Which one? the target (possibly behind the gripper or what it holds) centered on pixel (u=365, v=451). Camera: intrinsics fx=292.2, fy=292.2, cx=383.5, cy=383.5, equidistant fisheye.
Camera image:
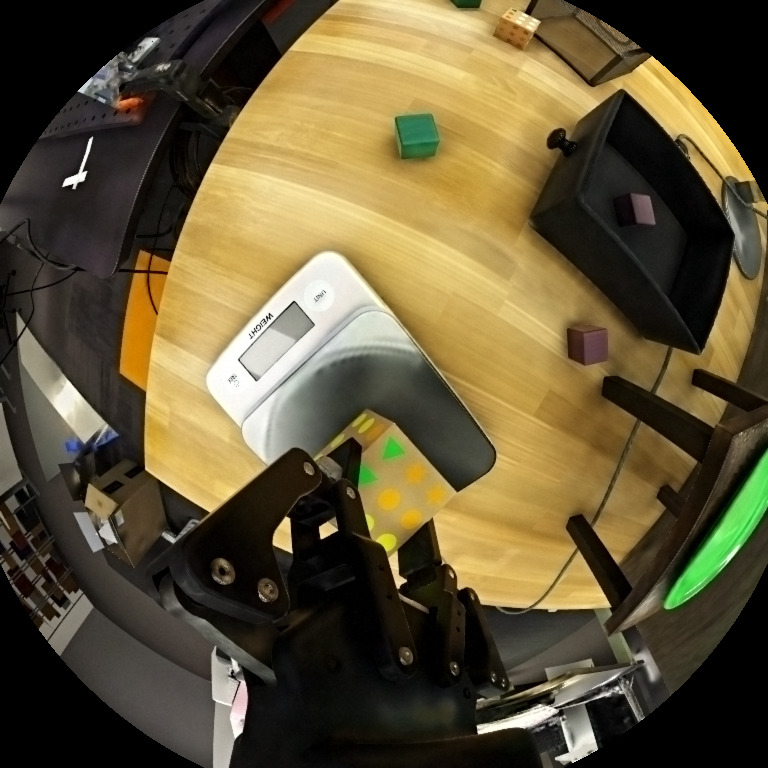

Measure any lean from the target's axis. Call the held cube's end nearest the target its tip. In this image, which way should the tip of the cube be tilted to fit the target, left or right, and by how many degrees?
Right, 16 degrees
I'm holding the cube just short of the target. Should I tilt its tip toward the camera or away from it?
Toward the camera.
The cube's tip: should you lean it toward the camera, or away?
toward
